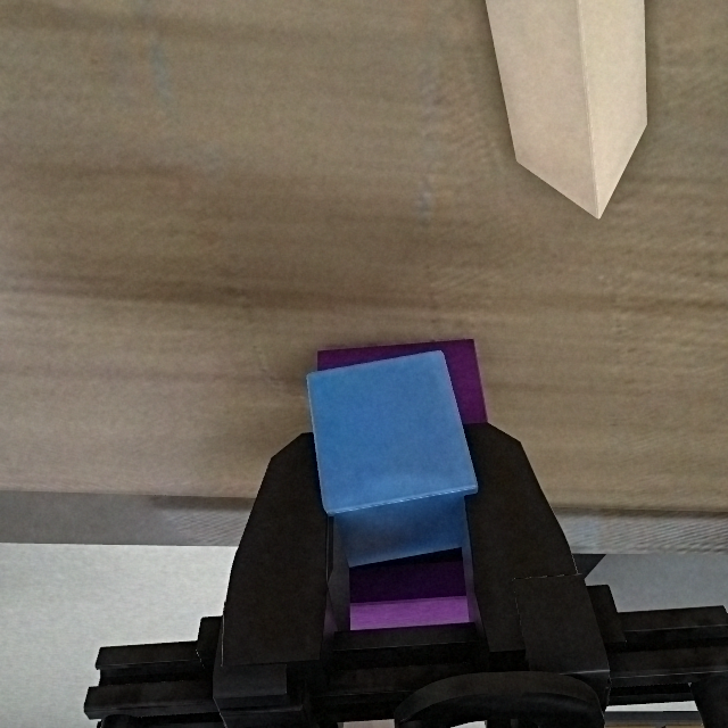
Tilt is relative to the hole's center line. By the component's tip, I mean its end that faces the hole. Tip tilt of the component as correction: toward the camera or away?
As correction, the tip should be tilted 4° toward the camera.
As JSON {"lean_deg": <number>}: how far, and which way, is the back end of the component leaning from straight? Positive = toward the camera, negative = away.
{"lean_deg": 4}
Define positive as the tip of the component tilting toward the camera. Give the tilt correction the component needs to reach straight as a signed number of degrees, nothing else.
4
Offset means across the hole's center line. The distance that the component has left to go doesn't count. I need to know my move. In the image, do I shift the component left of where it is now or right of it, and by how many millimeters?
Right of it, 3 mm
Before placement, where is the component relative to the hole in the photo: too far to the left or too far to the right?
It's too far to the left.
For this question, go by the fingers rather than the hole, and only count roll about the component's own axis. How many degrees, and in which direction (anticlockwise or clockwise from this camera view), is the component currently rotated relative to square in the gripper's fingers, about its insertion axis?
6°, anticlockwise
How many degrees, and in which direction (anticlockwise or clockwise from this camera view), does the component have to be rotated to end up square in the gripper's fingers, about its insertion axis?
6°, clockwise
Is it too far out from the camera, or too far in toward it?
Too far in toward the camera, 4 mm.
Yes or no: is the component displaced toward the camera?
Yes
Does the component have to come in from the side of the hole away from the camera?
No
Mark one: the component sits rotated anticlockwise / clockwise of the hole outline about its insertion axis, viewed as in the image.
anticlockwise
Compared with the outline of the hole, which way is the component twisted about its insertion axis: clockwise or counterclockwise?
It's twisted counterclockwise.
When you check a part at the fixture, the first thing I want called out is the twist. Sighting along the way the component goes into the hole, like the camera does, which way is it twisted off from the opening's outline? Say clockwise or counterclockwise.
counterclockwise
